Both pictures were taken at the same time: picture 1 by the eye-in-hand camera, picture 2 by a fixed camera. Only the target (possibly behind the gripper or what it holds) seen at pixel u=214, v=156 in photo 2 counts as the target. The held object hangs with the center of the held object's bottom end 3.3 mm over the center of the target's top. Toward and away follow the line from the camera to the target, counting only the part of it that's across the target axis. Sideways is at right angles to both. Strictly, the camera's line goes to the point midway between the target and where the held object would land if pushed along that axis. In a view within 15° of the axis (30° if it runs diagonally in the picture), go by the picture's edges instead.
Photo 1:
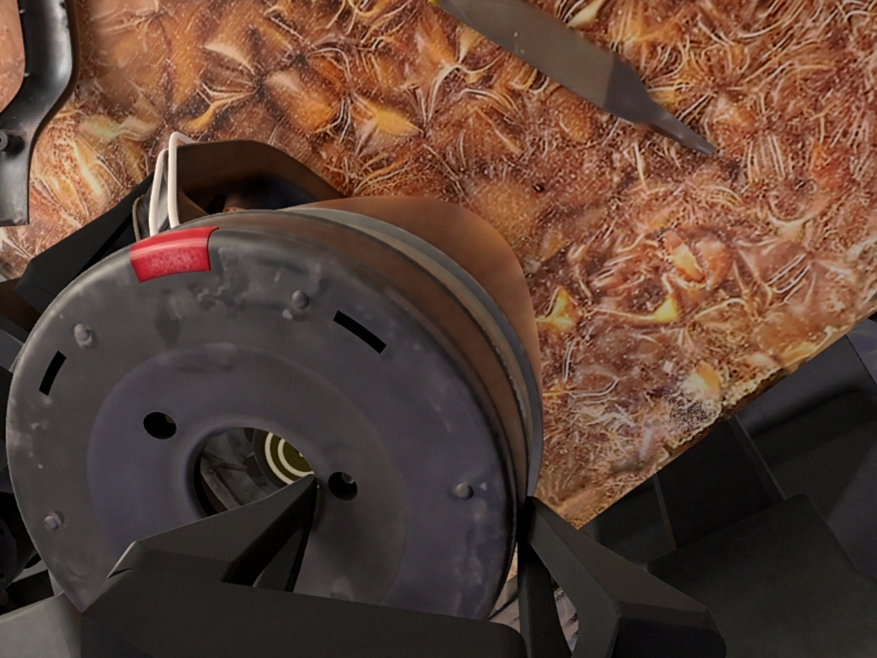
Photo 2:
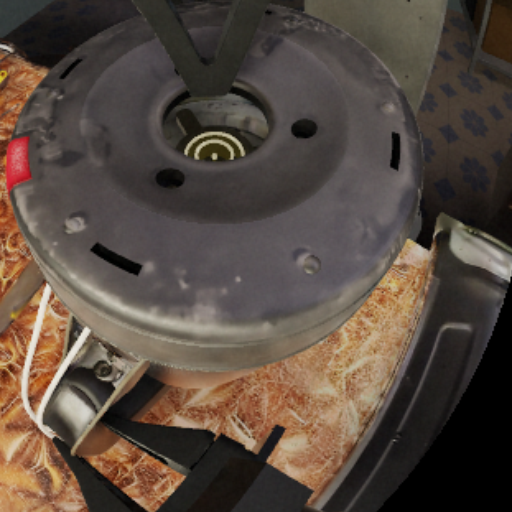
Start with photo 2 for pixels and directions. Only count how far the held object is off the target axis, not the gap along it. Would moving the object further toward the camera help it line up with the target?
No
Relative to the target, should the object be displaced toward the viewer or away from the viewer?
Away from the viewer
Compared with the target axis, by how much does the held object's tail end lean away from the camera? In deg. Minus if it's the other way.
0
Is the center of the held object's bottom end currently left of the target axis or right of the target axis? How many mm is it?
Right, 0.5 mm
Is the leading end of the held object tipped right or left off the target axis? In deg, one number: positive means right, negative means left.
0
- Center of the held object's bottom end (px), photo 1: [284, 454]
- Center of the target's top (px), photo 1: [302, 452]
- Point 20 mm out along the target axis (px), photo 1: [277, 484]
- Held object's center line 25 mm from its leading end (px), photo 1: [249, 495]
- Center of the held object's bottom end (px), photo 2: [215, 159]
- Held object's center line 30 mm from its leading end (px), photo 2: [214, 98]
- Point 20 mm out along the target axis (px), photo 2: [214, 118]
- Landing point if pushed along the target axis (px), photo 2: [215, 165]
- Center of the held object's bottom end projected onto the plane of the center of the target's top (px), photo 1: [288, 449]
